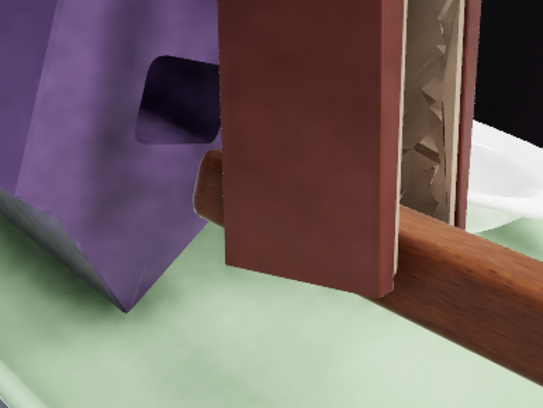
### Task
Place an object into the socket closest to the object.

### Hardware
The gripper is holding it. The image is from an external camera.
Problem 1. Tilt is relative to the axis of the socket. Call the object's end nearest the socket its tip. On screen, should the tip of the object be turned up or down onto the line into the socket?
up

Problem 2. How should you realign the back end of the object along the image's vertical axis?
Tilt it down

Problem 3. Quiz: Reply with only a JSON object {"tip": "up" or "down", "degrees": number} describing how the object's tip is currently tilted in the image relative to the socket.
{"tip": "down", "degrees": 4}

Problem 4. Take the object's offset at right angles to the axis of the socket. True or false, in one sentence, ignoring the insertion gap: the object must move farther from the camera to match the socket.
True, it must move farther from the camera.

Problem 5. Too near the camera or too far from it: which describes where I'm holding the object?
Too near the camera.

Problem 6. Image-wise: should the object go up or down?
Up

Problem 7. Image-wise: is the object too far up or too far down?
Too far down

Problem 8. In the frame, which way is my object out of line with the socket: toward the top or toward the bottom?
bottom

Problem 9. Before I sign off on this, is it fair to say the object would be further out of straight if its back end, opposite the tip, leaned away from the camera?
No

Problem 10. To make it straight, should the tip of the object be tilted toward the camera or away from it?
The tip should be tilted 3° toward the camera.
